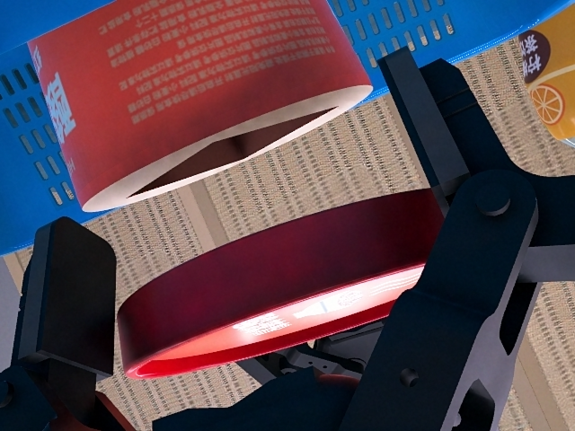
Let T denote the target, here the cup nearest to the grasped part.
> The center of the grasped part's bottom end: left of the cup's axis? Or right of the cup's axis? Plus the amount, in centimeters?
0.93 cm right

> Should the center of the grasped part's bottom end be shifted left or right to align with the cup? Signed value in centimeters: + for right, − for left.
-0.93

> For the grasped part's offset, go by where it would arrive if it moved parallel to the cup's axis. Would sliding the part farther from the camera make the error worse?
No

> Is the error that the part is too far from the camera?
No

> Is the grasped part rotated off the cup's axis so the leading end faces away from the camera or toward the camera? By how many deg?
19° away

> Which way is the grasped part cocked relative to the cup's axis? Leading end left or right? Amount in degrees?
6° right

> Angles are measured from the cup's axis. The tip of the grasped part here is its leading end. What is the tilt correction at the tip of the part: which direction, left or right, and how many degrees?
Left, 6°
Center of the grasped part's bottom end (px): (312, 269)
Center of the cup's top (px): (231, 152)
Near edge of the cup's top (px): (217, 132)
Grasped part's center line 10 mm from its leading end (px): (322, 300)
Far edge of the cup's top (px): (239, 163)
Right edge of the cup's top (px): (370, 93)
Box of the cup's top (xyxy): [82, 85, 372, 212]
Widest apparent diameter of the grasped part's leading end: 404 px
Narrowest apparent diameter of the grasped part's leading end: 81 px
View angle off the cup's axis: 84°
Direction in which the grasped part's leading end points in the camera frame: [-0.28, -0.91, 0.30]
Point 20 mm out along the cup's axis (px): (253, 203)
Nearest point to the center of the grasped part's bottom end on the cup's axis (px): (282, 269)
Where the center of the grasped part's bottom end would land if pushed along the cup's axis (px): (253, 131)
